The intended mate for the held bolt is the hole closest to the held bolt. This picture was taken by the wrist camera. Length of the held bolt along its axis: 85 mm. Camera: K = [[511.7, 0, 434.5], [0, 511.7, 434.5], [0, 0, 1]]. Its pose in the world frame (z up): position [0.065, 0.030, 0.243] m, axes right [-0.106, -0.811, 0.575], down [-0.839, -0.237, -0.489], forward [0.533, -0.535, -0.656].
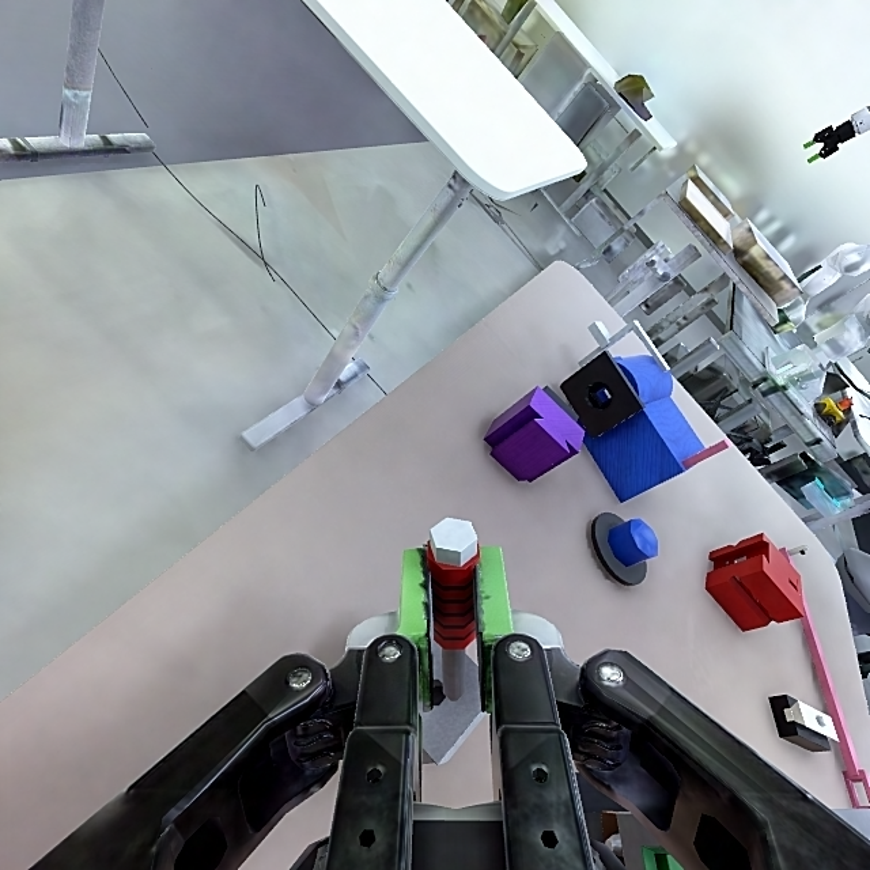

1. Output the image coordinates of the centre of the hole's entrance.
(433, 692)
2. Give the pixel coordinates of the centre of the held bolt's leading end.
(453, 695)
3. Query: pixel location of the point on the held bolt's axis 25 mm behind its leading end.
(453, 656)
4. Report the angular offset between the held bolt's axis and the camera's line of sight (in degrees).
28°
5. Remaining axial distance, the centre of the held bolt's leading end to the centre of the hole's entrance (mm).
Unclear from nearly end-on: probably 0 to 13 mm. A look from the side would settle it.
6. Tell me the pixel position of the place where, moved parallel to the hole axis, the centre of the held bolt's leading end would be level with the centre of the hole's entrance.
(455, 696)
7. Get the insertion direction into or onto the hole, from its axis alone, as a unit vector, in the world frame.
[0.01, -0.66, -0.75]
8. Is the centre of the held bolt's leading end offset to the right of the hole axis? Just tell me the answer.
Yes
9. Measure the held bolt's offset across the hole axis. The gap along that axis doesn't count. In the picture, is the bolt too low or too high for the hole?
It's too low in the picture.
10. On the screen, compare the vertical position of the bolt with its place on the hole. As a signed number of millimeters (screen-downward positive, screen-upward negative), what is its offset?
+2 mm
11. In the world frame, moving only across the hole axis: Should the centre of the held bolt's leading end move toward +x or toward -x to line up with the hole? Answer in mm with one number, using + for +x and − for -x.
2
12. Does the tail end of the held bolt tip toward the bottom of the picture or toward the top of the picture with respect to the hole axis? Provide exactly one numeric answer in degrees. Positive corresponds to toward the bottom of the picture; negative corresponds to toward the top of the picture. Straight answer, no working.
-24
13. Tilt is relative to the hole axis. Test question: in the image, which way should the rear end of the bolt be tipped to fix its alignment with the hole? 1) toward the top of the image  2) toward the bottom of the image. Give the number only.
2
